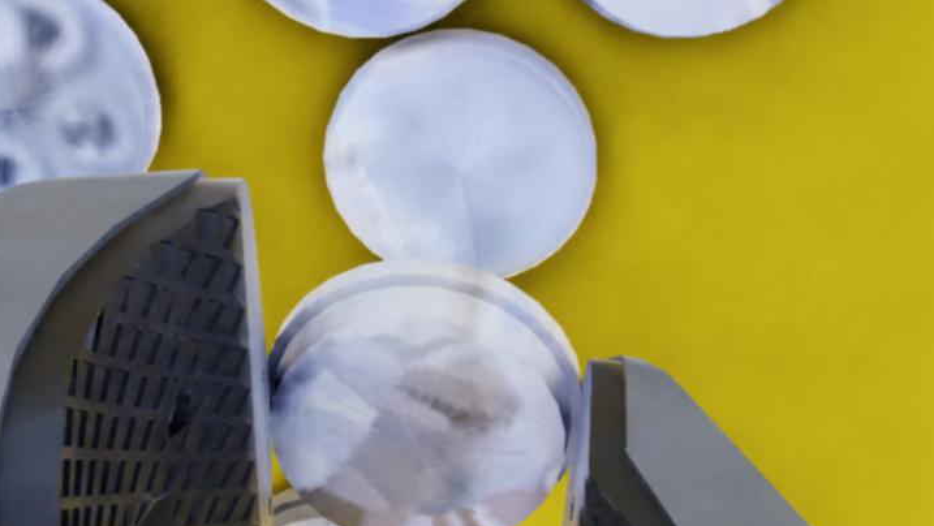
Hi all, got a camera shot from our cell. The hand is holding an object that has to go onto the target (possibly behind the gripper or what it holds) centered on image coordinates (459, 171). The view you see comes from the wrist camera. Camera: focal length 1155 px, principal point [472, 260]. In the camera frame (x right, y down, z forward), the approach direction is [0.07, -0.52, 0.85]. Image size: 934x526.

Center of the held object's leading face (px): [425, 390]
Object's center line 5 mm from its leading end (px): [418, 428]
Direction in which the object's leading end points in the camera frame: [0.07, -0.51, 0.86]
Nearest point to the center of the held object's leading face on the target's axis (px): [436, 299]
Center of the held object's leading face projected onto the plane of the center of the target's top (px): [448, 252]
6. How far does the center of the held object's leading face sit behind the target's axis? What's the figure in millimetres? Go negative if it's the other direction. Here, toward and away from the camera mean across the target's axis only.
+9.1
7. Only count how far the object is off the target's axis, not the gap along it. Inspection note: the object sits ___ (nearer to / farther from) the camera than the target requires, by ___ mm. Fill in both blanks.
Farther from, 9.1 mm
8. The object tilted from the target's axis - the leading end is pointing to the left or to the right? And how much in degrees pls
0 deg
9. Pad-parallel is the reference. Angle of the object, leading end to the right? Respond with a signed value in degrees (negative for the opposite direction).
+4
